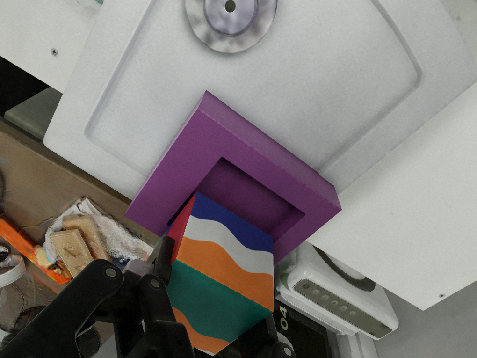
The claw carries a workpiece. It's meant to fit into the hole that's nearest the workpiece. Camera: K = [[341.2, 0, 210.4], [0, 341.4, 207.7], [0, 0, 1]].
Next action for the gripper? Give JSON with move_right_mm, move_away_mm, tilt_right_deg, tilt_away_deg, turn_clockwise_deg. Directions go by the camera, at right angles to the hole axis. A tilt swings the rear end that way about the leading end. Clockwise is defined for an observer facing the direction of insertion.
{"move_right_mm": 11.5, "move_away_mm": -18.3, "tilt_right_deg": 1, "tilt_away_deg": -1, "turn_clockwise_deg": 2}

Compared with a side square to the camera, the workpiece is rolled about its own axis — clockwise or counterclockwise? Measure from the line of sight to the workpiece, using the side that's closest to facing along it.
clockwise

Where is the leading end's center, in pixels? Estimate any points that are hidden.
x=211, y=241

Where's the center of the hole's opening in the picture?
x=233, y=219

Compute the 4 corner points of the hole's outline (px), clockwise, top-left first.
x=221, y=156, x=306, y=214, x=242, y=270, x=165, y=224

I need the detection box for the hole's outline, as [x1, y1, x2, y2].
[165, 156, 306, 270]

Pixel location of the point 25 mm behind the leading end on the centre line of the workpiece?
x=205, y=269

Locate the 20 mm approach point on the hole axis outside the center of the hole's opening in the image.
x=230, y=240

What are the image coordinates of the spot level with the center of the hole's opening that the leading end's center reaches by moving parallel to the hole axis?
x=212, y=239

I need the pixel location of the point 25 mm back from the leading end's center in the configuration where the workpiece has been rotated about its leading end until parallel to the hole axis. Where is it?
x=206, y=268

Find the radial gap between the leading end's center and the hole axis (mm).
22
